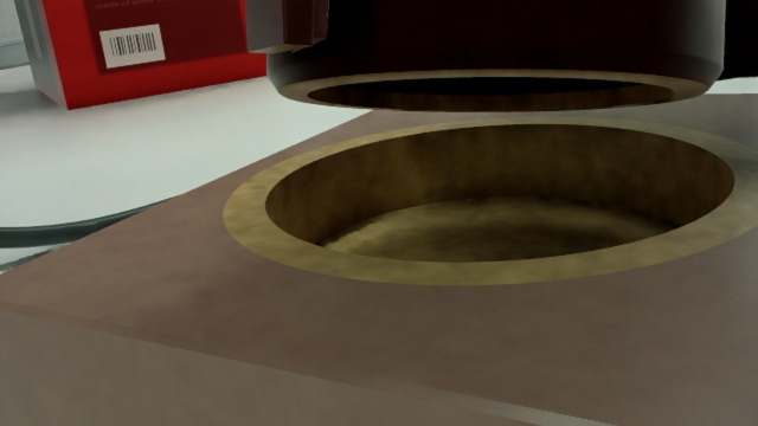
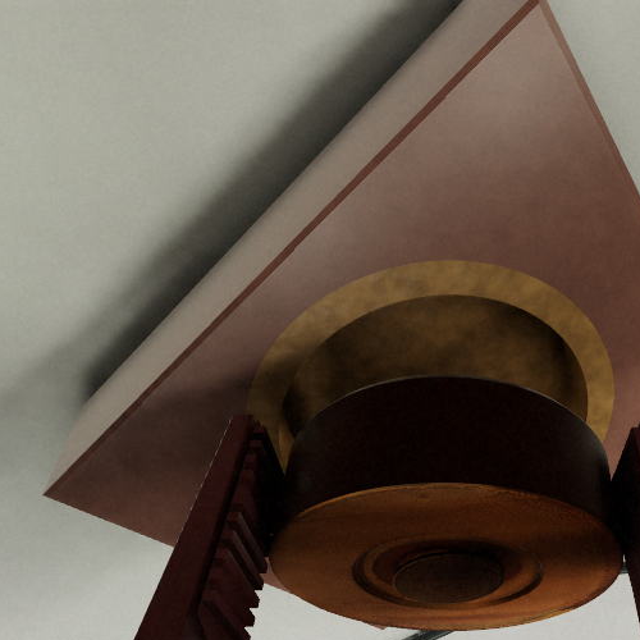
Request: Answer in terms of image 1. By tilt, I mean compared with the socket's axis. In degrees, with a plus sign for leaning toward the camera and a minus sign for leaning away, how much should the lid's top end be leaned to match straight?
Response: +16°
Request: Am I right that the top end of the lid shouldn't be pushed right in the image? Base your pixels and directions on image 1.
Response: Yes
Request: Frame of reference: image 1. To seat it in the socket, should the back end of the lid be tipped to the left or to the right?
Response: left
